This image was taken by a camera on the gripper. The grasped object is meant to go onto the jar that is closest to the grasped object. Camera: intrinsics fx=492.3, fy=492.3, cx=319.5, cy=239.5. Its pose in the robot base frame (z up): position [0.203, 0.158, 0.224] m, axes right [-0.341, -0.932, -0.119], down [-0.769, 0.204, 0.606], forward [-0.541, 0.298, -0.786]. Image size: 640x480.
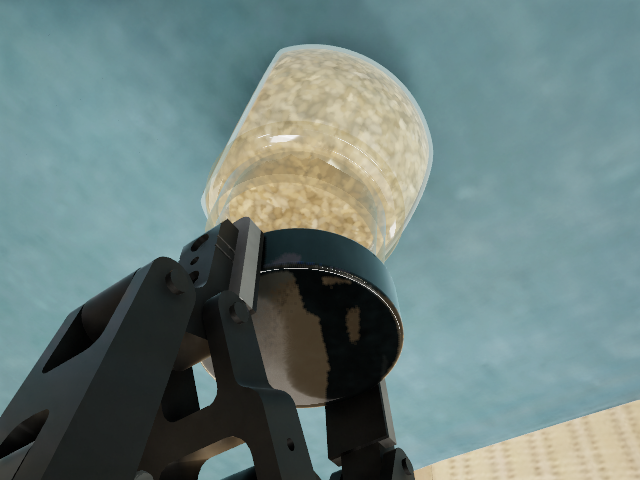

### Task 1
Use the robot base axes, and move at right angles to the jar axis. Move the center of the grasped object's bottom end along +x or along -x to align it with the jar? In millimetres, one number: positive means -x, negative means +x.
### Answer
-16.7

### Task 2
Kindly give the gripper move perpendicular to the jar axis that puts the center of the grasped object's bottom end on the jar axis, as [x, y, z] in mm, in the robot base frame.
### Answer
[16.7, -3.0, 0.0]

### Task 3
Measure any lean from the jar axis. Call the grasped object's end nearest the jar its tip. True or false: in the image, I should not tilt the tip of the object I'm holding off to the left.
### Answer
True

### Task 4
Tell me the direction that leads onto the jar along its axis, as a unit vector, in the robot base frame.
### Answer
[0.00, 0.00, -1.00]

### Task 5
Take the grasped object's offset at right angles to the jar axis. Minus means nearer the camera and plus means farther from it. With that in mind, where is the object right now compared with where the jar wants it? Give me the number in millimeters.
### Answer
+15.8 mm

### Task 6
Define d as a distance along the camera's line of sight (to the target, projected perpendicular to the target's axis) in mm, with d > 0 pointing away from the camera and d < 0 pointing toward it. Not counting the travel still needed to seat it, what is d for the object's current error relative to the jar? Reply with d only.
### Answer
15.8

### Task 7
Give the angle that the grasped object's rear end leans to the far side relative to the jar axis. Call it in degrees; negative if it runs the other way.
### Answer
-2

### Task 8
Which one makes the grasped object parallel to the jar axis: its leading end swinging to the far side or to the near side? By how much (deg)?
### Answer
2 degrees to the near side
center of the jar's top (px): (293, 253)
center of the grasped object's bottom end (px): (300, 305)
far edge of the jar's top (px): (280, 314)
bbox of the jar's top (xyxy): [205, 175, 383, 316]
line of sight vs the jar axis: 40 degrees
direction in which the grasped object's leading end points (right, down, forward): [-0.01, -0.60, 0.80]
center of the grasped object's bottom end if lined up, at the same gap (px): (289, 267)
